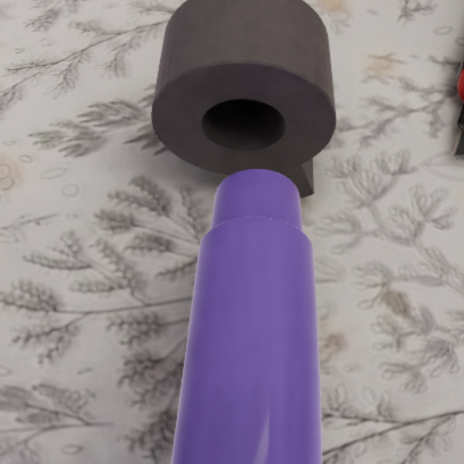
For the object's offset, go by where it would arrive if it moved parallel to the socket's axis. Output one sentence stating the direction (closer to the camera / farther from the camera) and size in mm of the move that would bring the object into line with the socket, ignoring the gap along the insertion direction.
Move it 1.5 mm closer to the camera.

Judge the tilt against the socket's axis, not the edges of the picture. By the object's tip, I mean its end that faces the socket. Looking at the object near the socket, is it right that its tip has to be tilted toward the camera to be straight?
Yes

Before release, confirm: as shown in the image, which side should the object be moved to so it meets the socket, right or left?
Left

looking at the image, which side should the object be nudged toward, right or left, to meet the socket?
left

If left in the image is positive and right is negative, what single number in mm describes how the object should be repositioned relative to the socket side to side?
+4.9 mm
